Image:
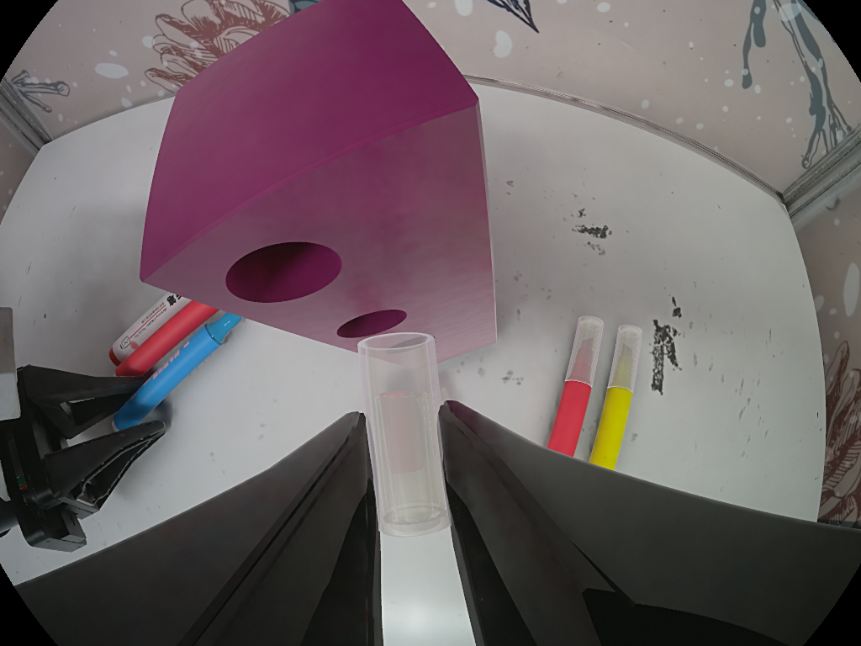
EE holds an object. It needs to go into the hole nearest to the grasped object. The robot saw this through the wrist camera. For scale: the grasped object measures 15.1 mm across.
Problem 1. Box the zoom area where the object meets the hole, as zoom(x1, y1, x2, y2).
zoom(240, 190, 620, 570)
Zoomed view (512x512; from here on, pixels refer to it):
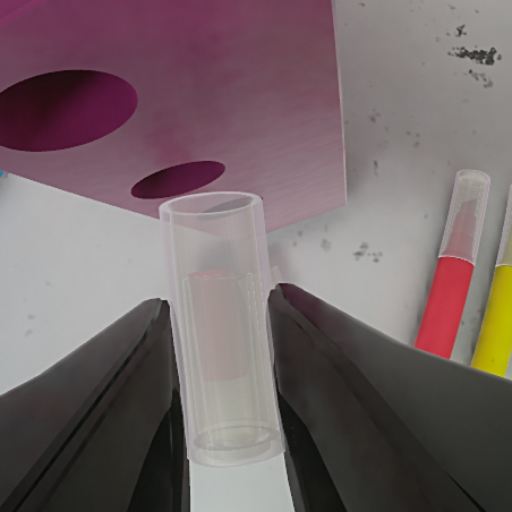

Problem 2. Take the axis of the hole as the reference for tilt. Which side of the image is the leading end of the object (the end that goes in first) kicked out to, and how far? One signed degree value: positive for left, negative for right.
-11.3°

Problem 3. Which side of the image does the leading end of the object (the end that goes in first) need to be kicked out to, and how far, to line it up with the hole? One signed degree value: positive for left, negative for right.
11.3°

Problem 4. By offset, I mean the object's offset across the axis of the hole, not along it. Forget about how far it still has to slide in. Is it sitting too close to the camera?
Yes
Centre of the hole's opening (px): [178, 181]
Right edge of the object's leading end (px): [261, 199]
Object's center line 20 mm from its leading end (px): [224, 341]
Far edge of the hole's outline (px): [183, 193]

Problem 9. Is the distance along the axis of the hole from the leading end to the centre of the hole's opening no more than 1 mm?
No
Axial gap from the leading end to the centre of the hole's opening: 7.3 mm
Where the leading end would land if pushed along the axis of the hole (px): [197, 158]
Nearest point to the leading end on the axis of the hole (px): [190, 222]
